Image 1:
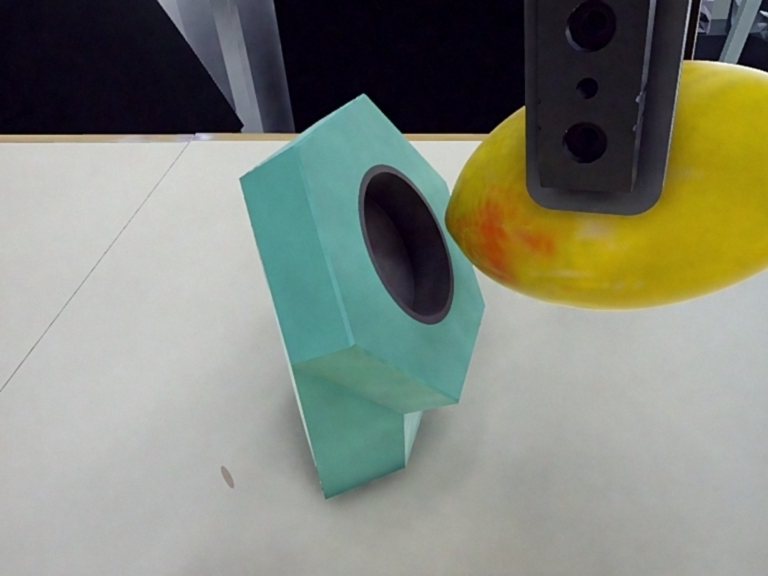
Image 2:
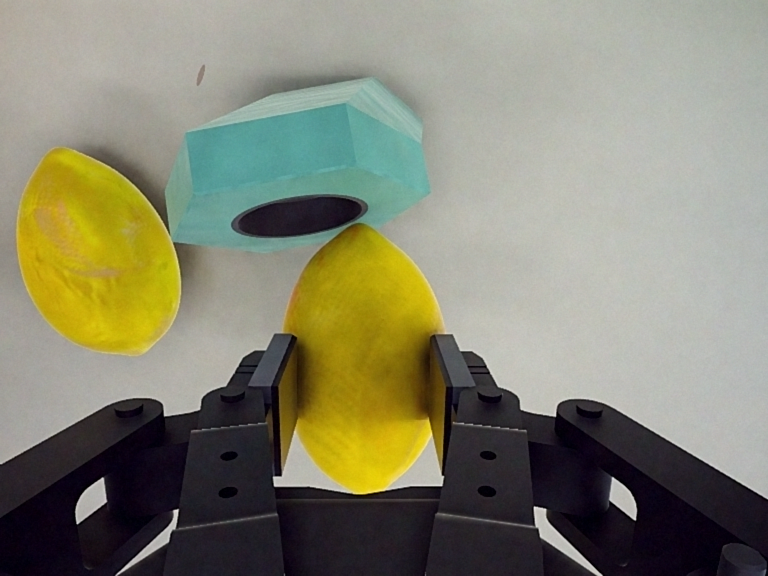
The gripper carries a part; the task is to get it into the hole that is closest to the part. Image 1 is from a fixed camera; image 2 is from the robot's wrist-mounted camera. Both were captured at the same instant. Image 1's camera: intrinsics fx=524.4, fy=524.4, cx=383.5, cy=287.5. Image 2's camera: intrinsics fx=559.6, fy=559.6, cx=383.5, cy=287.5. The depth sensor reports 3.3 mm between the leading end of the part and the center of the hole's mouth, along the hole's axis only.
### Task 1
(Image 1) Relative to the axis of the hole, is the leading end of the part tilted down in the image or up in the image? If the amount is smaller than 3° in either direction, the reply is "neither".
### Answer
Up
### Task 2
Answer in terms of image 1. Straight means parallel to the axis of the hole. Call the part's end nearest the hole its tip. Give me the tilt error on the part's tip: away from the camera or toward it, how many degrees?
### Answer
Away from the camera, 5°
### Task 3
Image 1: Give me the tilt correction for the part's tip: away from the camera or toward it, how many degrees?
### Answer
Toward the camera, 5°
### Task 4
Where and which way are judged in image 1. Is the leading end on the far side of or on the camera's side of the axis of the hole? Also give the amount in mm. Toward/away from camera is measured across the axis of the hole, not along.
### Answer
Far side, 16.6 mm
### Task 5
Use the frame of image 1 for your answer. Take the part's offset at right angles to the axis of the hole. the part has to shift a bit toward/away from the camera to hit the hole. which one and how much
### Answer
toward, 16.6 mm
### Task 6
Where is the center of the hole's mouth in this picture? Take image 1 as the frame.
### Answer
[411, 243]
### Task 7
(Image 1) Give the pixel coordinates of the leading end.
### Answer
[446, 222]
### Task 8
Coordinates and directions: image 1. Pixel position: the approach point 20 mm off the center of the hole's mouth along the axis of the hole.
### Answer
[489, 211]
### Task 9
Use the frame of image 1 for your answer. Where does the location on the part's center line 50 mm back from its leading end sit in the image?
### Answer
[665, 186]
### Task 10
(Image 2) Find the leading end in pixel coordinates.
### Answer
[358, 222]
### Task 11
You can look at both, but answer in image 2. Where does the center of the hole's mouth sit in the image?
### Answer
[301, 218]
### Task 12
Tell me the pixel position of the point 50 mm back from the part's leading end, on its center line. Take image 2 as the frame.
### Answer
[364, 391]
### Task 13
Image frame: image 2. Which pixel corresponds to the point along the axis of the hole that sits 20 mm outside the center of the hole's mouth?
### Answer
[312, 285]
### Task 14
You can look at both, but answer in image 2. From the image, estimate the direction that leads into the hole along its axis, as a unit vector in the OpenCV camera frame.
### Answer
[-0.18, -0.97, 0.15]
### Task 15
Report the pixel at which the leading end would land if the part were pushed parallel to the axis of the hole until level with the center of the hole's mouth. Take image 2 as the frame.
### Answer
[356, 212]
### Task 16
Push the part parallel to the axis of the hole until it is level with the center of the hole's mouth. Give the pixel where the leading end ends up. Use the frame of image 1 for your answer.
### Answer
[435, 227]
